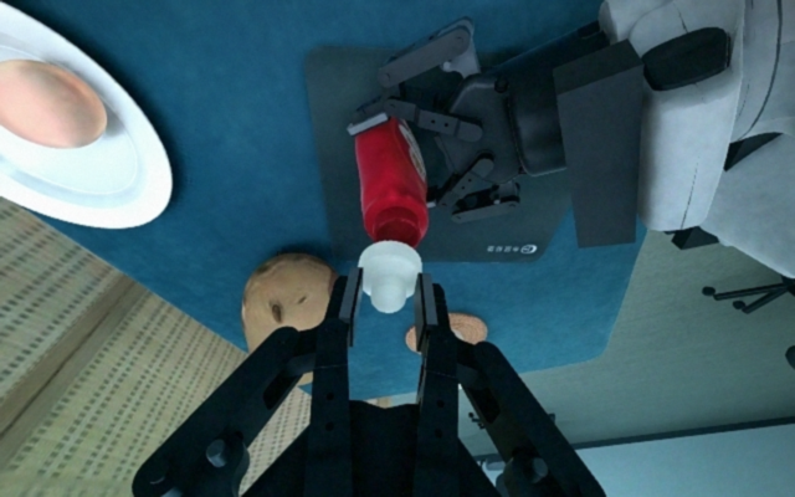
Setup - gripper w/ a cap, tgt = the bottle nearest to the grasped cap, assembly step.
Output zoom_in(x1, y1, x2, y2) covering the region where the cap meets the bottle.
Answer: zoom_in(300, 180, 450, 330)
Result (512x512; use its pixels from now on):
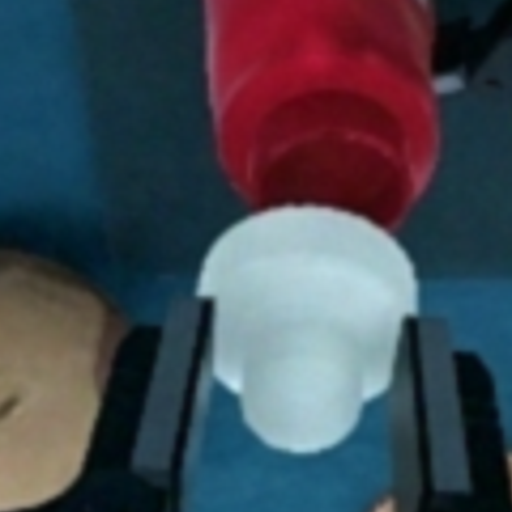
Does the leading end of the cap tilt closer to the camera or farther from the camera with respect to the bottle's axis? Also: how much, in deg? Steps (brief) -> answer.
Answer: If it were straight, the cap would be seen about 46° from end-on
It's seen about 42° from end-on
Its tail end leans 46 - 42 = 4° closer to the camera, so its leading end points farther from the camera
Answer: 4° farther
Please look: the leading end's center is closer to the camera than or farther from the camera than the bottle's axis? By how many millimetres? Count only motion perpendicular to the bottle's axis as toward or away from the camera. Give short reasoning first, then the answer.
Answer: Leading end at (308,289), bottle at (331,195)
Gap along the axis ≈ 11.8 mm
Pushed straight on, it lands at (306,245)
Its miss has a component of 48.5 px farther from the camera
Scale that way ≈ 3.99 px/mm
Offset = 48.5 / 3.99 = 12.2 mm
Answer: 12.2 mm farther
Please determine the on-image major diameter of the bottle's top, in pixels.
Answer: 168
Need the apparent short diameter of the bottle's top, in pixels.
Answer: 126
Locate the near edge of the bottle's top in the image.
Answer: (329,128)
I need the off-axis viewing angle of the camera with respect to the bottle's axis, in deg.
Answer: 41
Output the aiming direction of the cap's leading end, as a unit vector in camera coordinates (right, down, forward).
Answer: [0.02, -0.63, 0.78]
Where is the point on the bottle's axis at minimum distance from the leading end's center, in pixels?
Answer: (334,239)
